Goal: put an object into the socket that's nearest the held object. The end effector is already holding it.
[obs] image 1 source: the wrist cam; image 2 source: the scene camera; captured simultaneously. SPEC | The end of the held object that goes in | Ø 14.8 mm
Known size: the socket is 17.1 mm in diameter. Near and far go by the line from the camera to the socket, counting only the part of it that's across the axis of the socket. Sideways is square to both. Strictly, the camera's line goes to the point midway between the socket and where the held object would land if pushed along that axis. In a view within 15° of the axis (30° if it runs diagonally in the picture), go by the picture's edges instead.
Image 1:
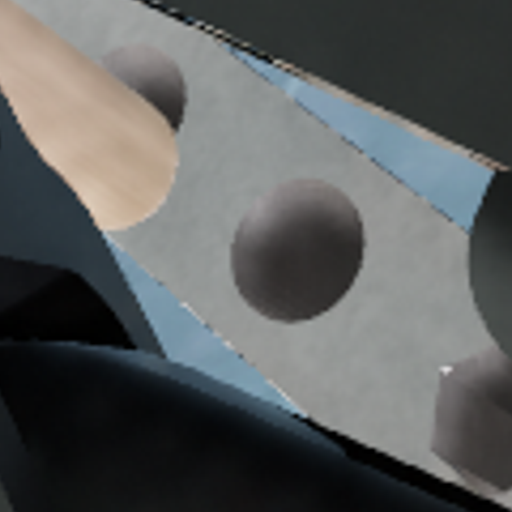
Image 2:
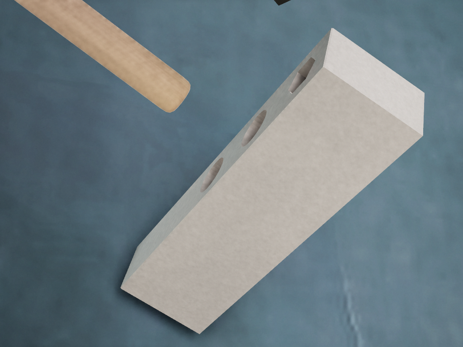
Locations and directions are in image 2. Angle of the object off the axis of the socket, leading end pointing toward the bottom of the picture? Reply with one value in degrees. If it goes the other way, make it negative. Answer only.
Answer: 4
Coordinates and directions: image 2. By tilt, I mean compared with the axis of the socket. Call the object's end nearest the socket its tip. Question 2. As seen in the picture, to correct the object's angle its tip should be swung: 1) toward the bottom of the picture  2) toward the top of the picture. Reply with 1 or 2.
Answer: 2
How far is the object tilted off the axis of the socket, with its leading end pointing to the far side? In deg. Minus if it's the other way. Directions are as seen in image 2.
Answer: 1
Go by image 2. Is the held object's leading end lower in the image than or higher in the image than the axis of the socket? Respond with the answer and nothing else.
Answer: Lower
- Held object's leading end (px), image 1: x=124, y=169
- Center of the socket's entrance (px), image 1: x=296, y=249
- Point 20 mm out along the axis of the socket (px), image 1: x=216, y=195
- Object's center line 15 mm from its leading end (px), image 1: x=60, y=126
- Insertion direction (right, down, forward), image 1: [0.53, 0.45, 0.71]
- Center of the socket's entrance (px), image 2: x=253, y=128
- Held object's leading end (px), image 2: x=181, y=99
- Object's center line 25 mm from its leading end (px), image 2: x=128, y=60
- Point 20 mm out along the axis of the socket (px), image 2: x=211, y=100
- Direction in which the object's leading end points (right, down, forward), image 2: [0.78, 0.57, 0.25]
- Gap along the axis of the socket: 30 mm
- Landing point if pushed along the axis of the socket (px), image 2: x=245, y=141
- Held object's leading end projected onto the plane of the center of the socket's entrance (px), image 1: x=250, y=251
